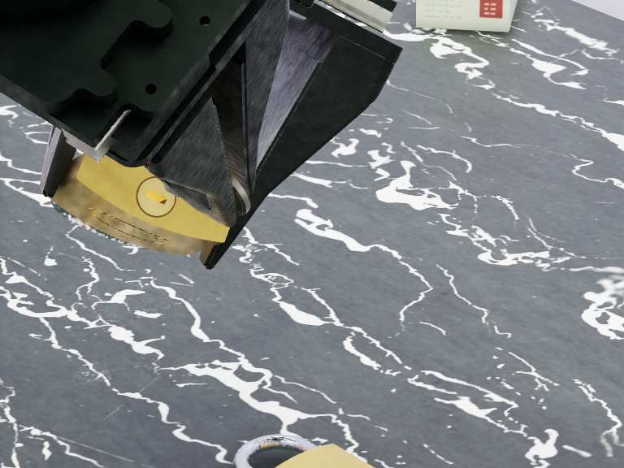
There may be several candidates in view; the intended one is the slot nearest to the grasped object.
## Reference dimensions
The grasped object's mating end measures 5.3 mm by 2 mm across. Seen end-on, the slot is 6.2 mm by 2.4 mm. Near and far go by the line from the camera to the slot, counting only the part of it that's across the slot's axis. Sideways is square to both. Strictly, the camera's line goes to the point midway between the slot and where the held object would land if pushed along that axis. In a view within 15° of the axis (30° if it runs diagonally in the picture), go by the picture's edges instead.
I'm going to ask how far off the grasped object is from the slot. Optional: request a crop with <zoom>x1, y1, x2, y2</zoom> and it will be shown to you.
<zoom>90, 130, 190, 230</zoom>
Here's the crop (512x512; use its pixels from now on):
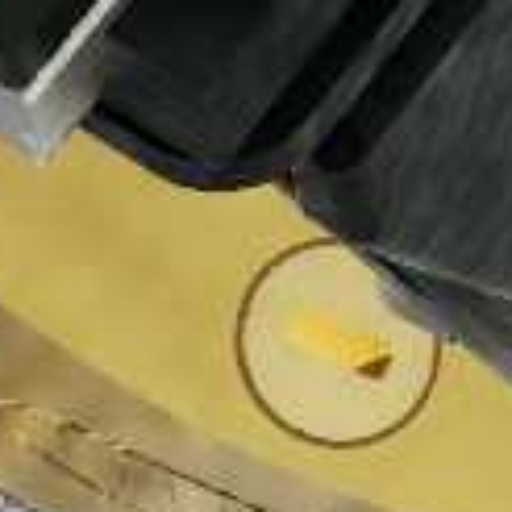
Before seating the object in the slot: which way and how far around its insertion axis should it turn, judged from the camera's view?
counterclockwise 23°
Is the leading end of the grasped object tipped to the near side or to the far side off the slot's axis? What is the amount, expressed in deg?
Can't tell exactly from this view: somewhere between 21° to the near side and 13° to the far side. A closer look or another angle would help.
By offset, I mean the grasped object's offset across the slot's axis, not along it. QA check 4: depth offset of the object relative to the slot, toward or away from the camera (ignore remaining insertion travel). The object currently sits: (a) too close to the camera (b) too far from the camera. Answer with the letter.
a
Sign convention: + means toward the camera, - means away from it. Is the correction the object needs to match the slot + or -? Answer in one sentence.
The correction is -.
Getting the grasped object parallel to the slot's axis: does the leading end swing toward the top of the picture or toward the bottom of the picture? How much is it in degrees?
Can't tell exactly from this view: somewhere between 5° up and 29° down. A closer look or another angle would help.
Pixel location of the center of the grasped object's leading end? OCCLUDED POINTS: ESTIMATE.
(392, 291)
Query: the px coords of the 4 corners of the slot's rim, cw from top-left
(295, 301), (397, 344), (382, 383), (281, 340)
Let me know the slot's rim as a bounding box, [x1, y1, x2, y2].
[281, 301, 397, 383]
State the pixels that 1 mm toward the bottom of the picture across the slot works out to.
18.0
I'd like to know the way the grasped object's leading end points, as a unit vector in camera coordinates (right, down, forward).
[-0.48, 0.00, 0.88]
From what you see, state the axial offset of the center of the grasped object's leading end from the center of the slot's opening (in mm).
31.6
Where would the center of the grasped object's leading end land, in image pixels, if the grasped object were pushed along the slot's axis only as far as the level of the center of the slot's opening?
(232, 363)
